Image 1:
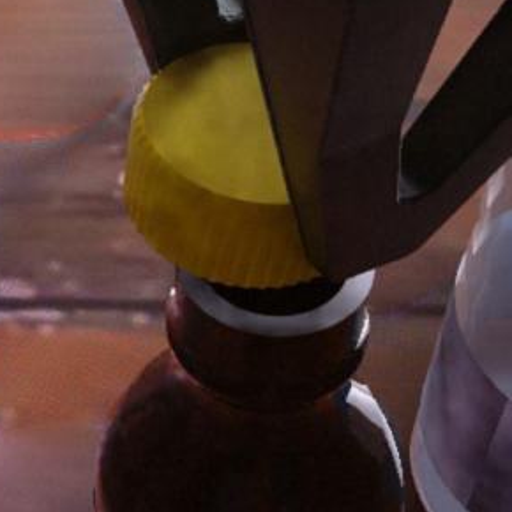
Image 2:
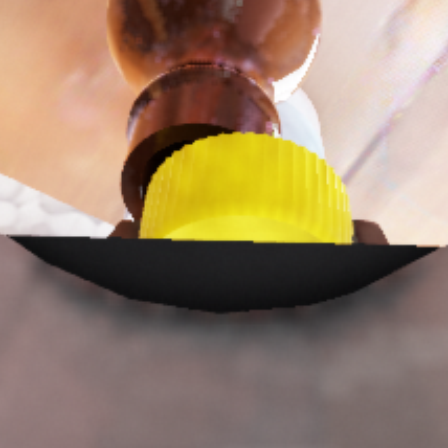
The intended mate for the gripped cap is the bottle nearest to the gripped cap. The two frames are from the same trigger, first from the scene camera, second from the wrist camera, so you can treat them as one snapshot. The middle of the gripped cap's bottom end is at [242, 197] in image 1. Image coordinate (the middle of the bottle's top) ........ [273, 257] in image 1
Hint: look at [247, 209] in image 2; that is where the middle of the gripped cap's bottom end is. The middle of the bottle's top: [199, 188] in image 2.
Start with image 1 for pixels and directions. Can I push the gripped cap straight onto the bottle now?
Not yet. Swing the gripped cap's tail end 5° to the left and 2° toward the viewer, pivoting on its leading end. Move the gripped cap 4.6 mm to the right and 6.1 mm toward the viewer. Then push it straight on.
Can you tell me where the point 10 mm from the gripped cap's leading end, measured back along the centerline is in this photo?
[255, 142]
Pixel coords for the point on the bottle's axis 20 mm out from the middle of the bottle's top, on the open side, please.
[286, 149]
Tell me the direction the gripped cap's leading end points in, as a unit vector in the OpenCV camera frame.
[0.01, 0.66, 0.75]
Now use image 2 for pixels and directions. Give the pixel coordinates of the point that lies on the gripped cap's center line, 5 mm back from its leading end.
[246, 236]
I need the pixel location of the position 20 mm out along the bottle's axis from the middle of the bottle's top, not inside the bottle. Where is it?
[190, 291]
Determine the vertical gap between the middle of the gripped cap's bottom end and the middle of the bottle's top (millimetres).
4.4 mm
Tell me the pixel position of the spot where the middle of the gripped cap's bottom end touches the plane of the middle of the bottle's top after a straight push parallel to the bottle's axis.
[247, 189]
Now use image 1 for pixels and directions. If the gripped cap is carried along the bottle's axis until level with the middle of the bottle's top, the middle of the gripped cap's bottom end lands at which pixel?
[240, 219]
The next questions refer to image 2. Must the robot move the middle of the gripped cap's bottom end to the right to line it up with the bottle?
No
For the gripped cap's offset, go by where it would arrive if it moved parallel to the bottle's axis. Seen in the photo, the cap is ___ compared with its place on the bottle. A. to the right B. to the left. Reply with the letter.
A
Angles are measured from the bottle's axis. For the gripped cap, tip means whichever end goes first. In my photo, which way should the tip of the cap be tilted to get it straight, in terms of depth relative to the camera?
Away from the camera
